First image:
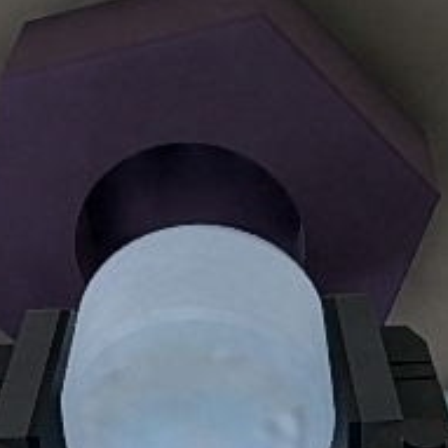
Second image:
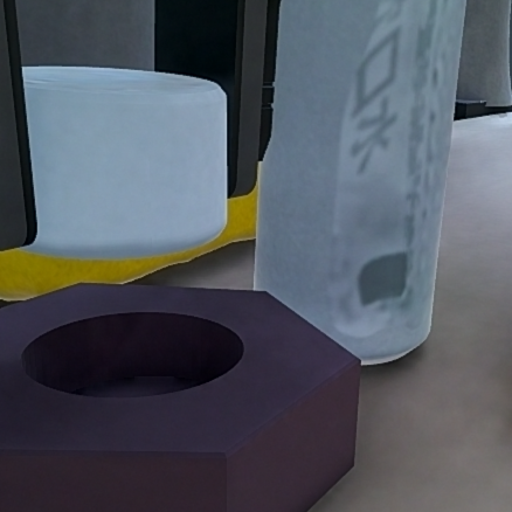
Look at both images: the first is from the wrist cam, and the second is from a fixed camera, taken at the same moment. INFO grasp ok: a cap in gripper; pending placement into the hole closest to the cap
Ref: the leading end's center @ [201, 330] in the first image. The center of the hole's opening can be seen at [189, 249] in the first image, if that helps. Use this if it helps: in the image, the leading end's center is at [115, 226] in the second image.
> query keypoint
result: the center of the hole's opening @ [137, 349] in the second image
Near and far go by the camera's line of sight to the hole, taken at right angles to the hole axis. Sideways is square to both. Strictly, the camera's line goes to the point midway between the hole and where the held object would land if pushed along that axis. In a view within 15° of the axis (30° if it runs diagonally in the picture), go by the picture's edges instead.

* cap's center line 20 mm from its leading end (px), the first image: [197, 409]
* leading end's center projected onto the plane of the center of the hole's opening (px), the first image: [208, 251]
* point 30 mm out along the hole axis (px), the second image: [131, 192]
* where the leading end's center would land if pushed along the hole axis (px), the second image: [121, 353]
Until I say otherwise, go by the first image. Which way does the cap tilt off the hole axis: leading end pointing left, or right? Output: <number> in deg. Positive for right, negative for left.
-1
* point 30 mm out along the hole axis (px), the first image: [178, 349]
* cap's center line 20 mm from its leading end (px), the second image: [107, 109]
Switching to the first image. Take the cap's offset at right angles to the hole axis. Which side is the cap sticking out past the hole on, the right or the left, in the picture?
right
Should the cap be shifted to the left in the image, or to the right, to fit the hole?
It should be shifted to the left.
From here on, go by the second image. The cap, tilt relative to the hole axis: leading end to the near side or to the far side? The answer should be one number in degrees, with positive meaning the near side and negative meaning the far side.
-1
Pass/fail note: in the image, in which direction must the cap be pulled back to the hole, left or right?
Right
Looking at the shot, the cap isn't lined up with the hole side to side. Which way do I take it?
Right
